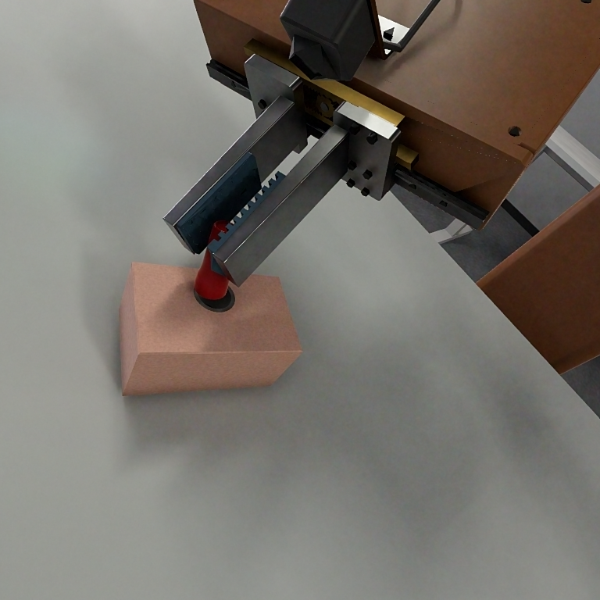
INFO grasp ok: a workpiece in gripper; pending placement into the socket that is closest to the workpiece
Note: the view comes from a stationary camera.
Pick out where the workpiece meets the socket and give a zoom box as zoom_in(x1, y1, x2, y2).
zoom_in(160, 220, 280, 340)
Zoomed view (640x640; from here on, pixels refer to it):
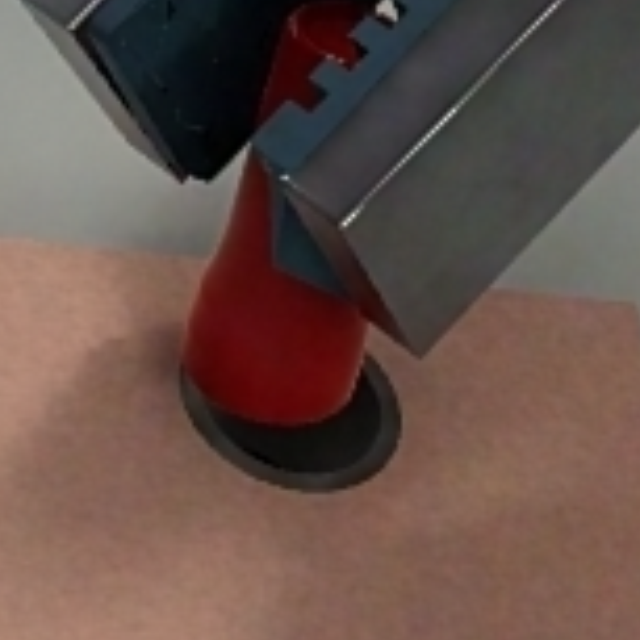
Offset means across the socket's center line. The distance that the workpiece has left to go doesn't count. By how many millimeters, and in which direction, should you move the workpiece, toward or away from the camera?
0.8 mm away from the camera
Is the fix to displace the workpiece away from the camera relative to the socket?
Yes
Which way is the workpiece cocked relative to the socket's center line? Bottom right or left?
Right
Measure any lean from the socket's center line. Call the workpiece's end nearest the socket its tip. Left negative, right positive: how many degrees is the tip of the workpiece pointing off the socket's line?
10°
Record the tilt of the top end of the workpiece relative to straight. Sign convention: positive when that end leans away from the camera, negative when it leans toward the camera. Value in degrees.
8°
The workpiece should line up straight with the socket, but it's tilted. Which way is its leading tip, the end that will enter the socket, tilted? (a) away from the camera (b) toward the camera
b
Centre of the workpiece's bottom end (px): (268, 368)
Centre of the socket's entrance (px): (292, 397)
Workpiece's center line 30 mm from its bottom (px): (348, 62)
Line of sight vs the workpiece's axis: 51°
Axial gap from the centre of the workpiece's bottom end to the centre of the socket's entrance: 2.7 mm
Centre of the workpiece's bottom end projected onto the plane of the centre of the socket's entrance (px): (258, 388)
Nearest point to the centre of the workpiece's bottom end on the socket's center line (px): (303, 378)
